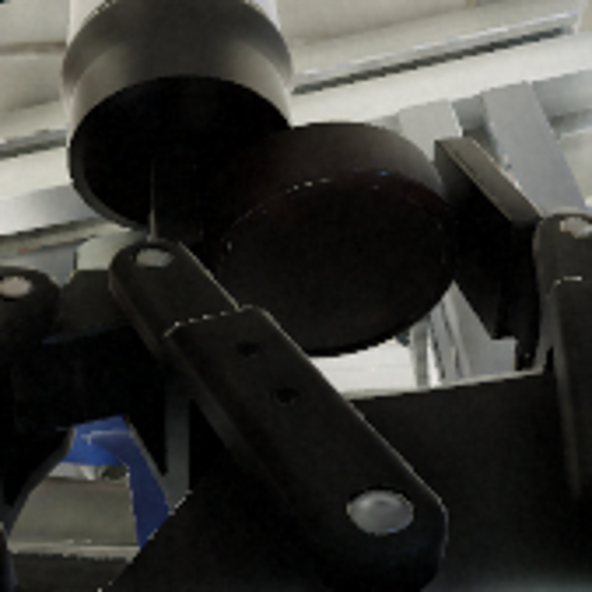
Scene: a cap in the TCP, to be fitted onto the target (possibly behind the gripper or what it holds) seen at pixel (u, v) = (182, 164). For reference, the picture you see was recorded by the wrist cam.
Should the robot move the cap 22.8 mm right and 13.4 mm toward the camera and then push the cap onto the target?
Not yet. That move goes the wrong way. Swing the cap's back end 7° away from the camera, pivoting on its leading end. Shift the cap 22.8 mm left and 13.4 mm toward the camera. Then guide it straight on.
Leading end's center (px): (321,221)
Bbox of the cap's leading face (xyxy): [197, 119, 443, 307]
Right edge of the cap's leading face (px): (443,201)
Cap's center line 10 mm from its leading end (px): (330,260)
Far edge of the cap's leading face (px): (328,305)
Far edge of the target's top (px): (198,237)
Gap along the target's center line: 6.3 mm
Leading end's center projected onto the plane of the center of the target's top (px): (316,195)
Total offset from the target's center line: 26.5 mm
